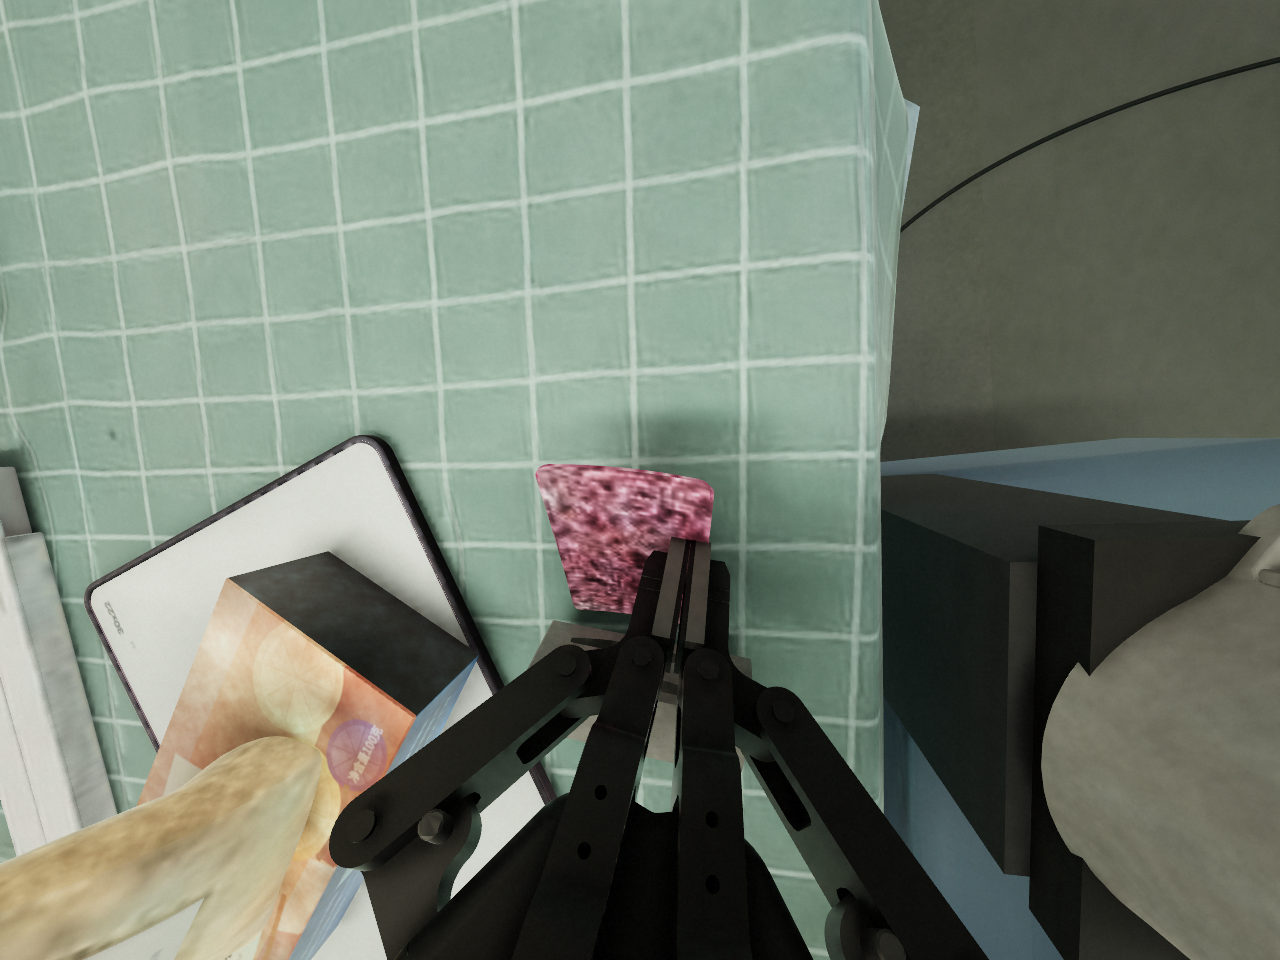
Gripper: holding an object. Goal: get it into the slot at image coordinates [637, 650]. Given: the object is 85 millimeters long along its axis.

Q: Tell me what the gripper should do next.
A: Tilt the object's back end 4.9° to the right and 17.9° away from the viewer, pivoting on its leading end. Move the object 1.8 mm to the right and 12.9 mm toward the viewer. Then slide it straight in.
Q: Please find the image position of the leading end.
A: [636, 616]
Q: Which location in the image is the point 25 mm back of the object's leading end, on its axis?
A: [632, 584]
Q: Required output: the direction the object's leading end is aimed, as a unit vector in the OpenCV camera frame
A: [0.04, 0.73, 0.69]
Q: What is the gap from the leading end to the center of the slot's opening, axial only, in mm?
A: 6.0
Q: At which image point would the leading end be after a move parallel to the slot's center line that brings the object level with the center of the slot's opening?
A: [635, 626]
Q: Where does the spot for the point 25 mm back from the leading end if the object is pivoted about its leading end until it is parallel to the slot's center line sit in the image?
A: [639, 570]
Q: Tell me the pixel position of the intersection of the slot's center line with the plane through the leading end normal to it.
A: [638, 639]
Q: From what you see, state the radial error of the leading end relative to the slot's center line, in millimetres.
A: 13.1
